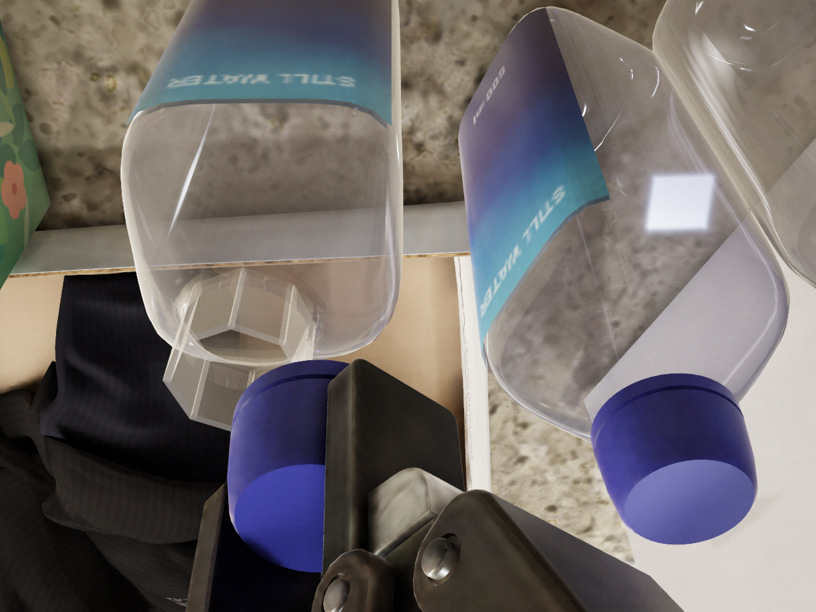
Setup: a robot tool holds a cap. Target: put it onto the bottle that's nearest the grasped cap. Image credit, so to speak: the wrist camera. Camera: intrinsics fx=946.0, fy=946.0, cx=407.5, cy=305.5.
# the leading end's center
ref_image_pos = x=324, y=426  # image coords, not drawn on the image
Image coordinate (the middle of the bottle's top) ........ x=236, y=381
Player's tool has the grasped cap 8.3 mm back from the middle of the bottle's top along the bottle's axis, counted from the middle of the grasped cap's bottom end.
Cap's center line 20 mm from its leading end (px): x=315, y=513
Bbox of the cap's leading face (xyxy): [233, 356, 413, 488]
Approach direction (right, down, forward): [-0.02, -0.59, 0.81]
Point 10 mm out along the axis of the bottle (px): x=229, y=419
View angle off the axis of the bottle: 41°
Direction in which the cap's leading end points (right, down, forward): [0.00, -0.59, 0.81]
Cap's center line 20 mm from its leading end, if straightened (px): x=317, y=513
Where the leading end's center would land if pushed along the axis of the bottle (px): x=326, y=394
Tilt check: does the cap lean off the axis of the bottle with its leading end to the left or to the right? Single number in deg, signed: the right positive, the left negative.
1
